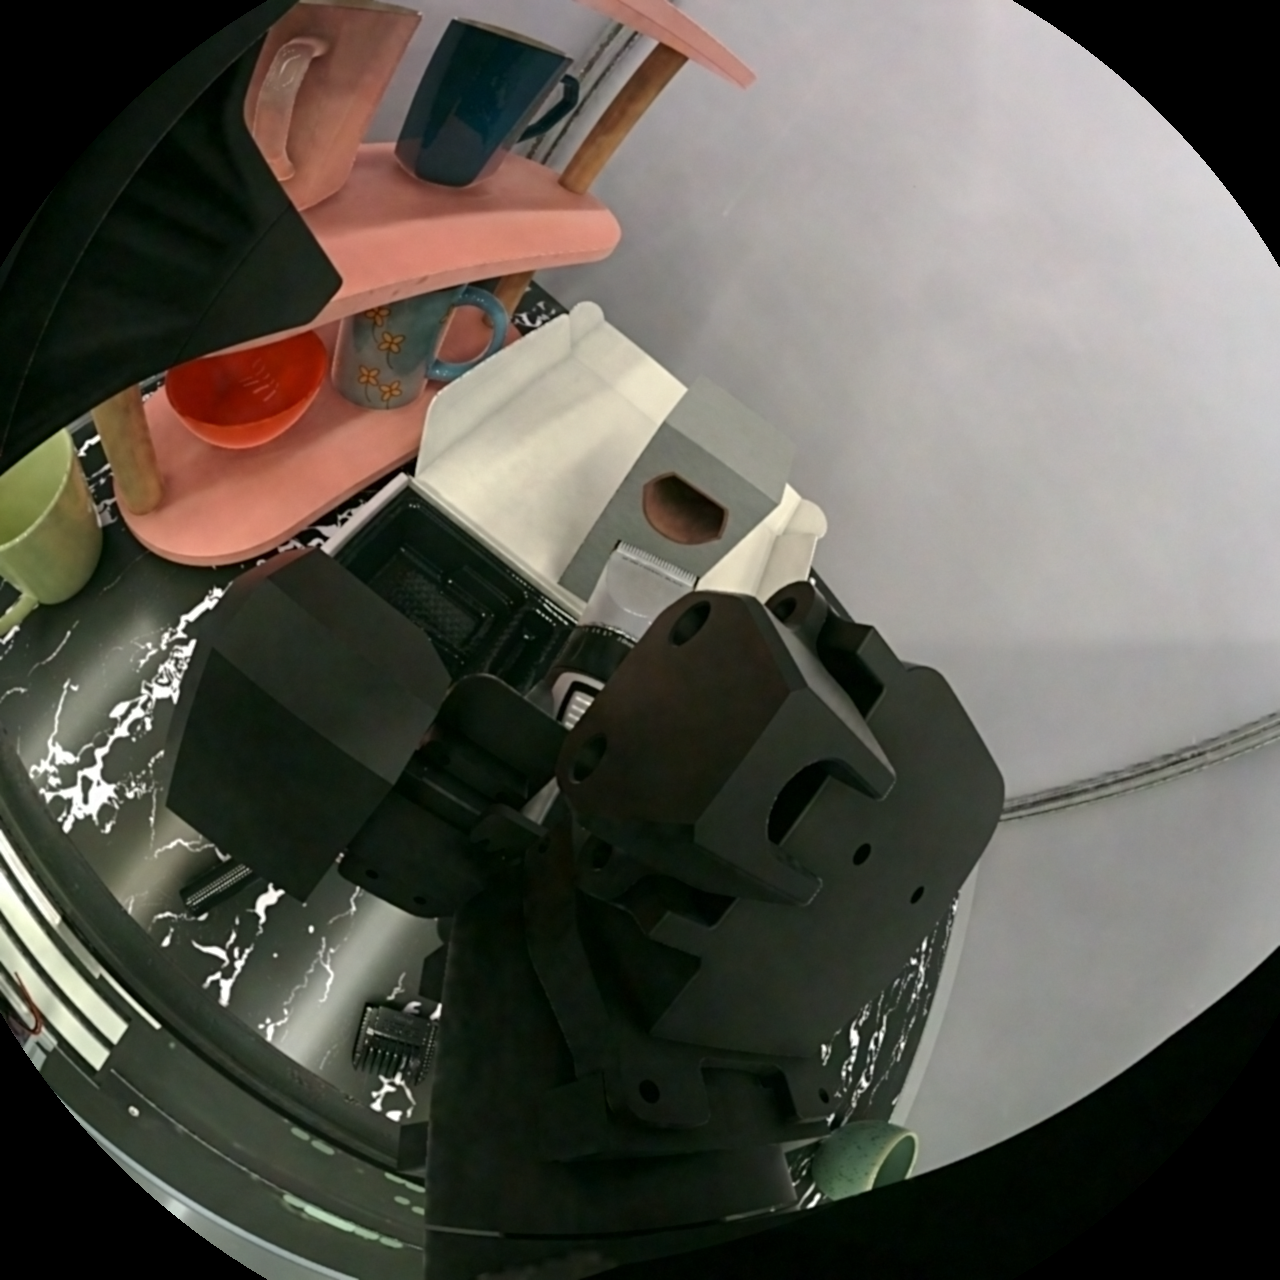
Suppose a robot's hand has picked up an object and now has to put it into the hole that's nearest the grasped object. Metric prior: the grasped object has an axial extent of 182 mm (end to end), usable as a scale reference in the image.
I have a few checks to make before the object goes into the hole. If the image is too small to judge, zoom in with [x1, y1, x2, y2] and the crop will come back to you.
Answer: [420, 490, 880, 950]
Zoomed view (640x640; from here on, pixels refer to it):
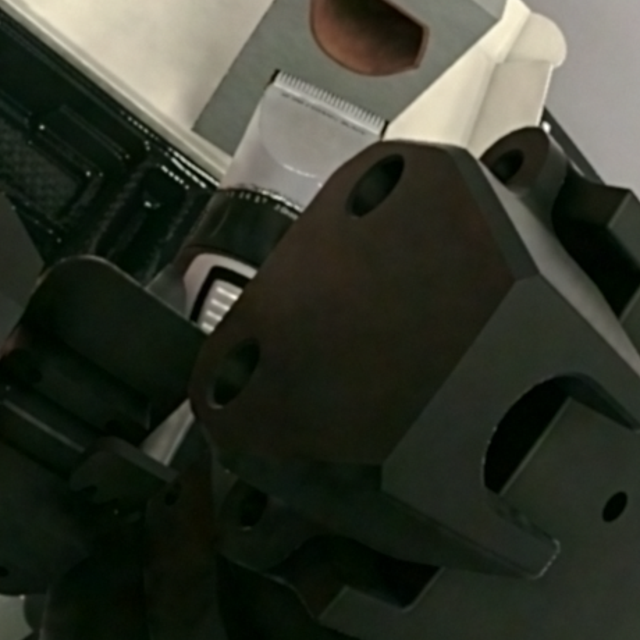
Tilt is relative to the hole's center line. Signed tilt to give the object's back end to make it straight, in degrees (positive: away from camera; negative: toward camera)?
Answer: -3°
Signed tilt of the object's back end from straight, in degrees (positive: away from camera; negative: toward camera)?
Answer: +3°
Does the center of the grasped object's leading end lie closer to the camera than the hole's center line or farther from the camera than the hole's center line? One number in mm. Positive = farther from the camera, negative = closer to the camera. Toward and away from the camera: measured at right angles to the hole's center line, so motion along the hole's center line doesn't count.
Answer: 4.6
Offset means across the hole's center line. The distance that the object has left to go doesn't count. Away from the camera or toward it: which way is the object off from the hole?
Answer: away
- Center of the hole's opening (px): (366, 29)
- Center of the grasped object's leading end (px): (333, 93)
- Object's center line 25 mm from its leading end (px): (306, 147)
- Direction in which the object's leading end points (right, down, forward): [0.36, -0.77, 0.53]
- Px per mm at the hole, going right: 2.8
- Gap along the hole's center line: 31.9 mm
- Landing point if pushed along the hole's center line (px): (362, 38)
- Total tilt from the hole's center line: 3°
